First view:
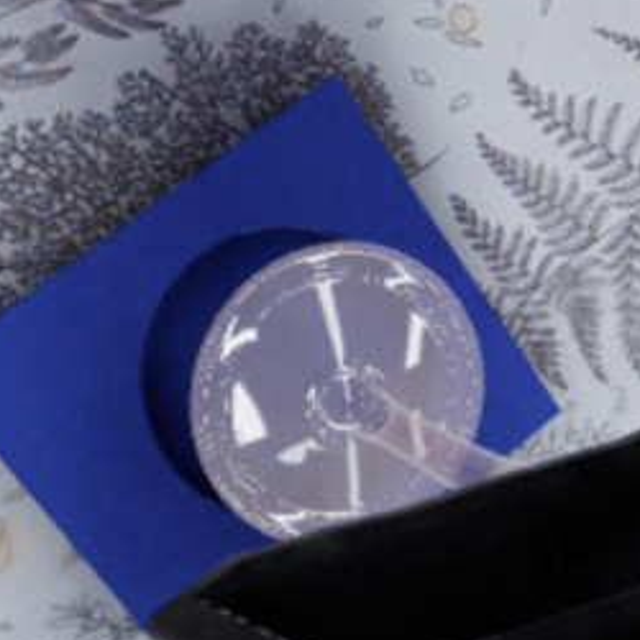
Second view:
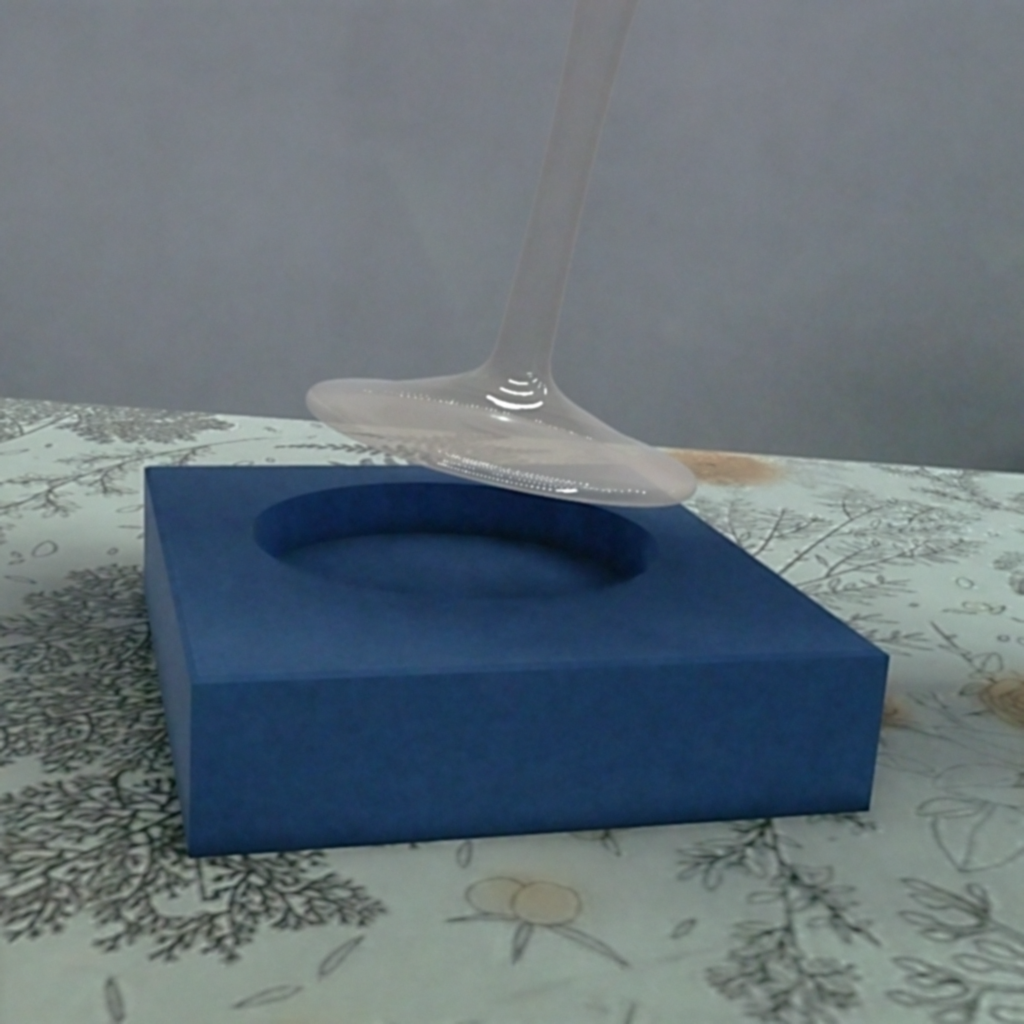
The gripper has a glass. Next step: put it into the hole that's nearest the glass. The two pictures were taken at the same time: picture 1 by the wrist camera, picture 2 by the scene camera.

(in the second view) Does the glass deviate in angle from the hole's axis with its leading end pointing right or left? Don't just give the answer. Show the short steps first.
Leading end at (500, 446)
50 mm back along its center line: (568, 161)
If it were straight, that would be at (519, 154)
The difference has a component of 50.2 px right
At about 5.98 px/mm, that's 50.2 / 5.98 = 8.4 mm
Its back end leans asin(8.4 / 50) = 10° that way, so its leading end points left
=> Left
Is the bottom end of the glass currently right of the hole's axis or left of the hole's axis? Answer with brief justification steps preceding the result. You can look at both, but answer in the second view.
Leading end at (500, 446), hole at (456, 533)
Gap along the axis ≈ 14.6 mm
Pushed straight in, it lands at (495, 527)
Its miss has a component of 38.5 px right
Scale that way ≈ 5.7 px/mm
Offset = 38.5 / 5.7 = 6.8 mm
=> Right
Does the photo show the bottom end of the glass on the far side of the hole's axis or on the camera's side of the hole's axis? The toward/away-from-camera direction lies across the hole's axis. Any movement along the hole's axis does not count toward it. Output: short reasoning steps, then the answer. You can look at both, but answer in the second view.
The second view: leading end at (500, 446), hole at (456, 533)
The first view: leading end at (341, 397), hole at (293, 375)
Let g be the gap along the axis, d the offset away from the second view's camera, and s the offset to the right in the second view
s ≈ 6.8 mm
In the second view it looks 15.6 mm out along the axis: 0.96 g + 0.28 d = 15.6
In the first view it looks 11.5 mm out along the axis: 0.23 g + 0.81 d + 0.54 s = 11.5
Solving: g = 14.6 mm, d = 5.5 mm
=> Far side
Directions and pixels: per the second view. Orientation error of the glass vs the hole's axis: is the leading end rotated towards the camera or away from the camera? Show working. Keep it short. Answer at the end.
If it were straight, the glass would be seen about 77° from end-on
It's seen about 79° from end-on
Its back end leans 79 - 77 = 2° away from the camera, so its leading end points towards the camera
=> Towards
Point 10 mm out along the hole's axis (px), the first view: (303, 377)
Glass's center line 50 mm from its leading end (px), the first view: (437, 452)
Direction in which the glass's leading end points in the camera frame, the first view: [-0.39, -0.22, 0.90]
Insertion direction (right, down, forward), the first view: [-0.30, -0.08, 0.95]
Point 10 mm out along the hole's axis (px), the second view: (459, 478)
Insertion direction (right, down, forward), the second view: [-0.06, 0.96, 0.26]
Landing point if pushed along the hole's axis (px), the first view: (325, 393)
